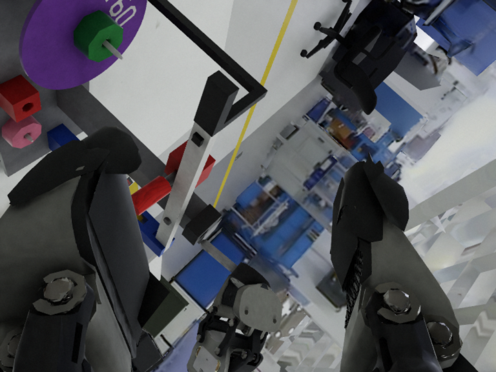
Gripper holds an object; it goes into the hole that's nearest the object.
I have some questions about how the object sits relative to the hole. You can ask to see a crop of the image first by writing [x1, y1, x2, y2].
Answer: [160, 200, 260, 300]
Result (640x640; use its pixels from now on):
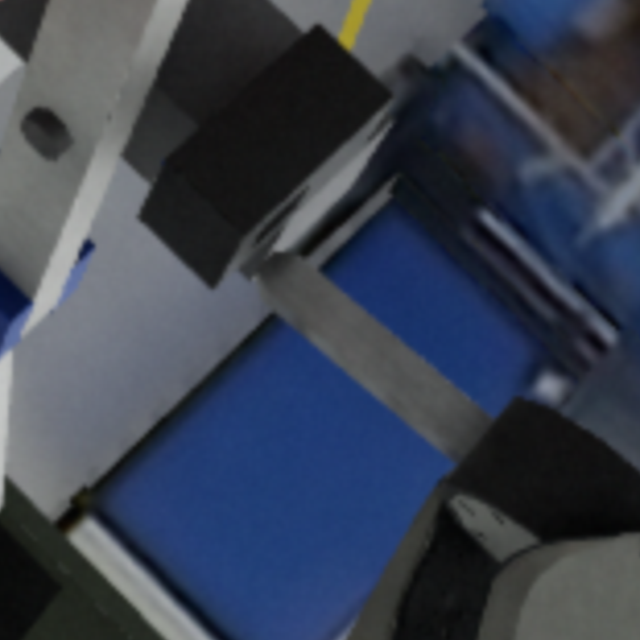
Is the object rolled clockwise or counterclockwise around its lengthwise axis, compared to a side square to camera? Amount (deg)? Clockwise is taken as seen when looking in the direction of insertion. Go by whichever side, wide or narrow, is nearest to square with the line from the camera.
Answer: Can't tell exactly from this view: probably between 29 degrees clockwise and 9 degrees counterclockwise. I'd look again from closer, or from another side.
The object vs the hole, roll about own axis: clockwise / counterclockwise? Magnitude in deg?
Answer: Hard to tell from this view: somewhere between 16 degrees clockwise and 22 degrees counterclockwise. I'd look again from closer, or from another side.
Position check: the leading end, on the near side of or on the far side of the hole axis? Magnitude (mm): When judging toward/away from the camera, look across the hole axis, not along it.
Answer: Hard to tell from this view: probably between 19.0 mm to the near side and 10.0 mm to the far side. I'd look again from closer, or from another side.
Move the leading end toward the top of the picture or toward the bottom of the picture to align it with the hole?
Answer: up
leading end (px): (263, 263)
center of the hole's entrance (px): (280, 216)
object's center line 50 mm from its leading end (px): (476, 443)
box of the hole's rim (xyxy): [250, 182, 311, 249]
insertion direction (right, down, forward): [-0.73, -0.68, 0.11]
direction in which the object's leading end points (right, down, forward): [-0.77, -0.63, 0.08]
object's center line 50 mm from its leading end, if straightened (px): (463, 458)
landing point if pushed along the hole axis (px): (247, 247)
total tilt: 4 degrees
